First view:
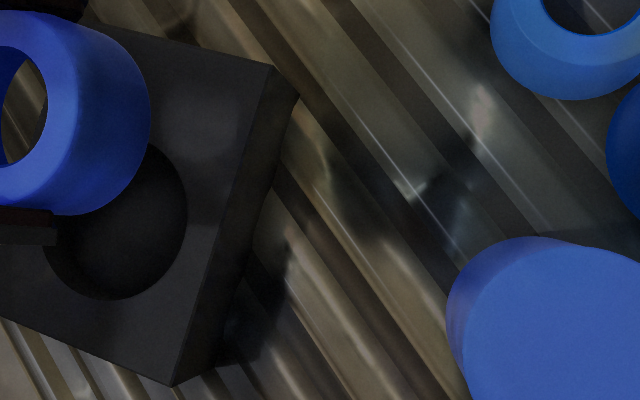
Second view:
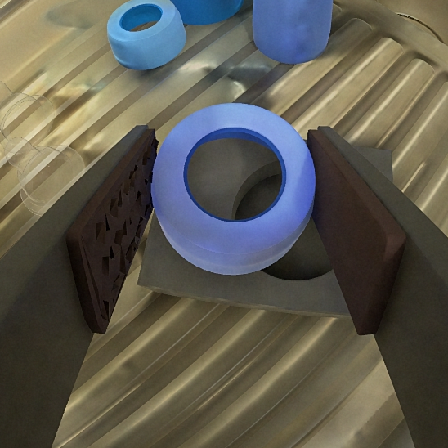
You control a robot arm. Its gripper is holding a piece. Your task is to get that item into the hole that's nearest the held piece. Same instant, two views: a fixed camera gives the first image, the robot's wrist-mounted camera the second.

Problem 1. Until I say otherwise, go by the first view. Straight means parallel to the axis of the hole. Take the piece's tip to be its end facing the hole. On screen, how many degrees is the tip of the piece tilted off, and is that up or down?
5°, up
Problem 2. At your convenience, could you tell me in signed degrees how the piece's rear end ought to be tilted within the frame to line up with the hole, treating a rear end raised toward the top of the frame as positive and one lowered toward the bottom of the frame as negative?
+5°
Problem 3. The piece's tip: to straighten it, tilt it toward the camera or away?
Away, by 2°.
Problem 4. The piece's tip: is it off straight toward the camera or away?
Toward, by 2°.
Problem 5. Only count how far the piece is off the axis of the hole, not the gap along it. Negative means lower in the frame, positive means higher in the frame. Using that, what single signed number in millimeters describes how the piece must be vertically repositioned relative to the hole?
-20.8 mm
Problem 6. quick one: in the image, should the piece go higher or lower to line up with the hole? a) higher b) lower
b
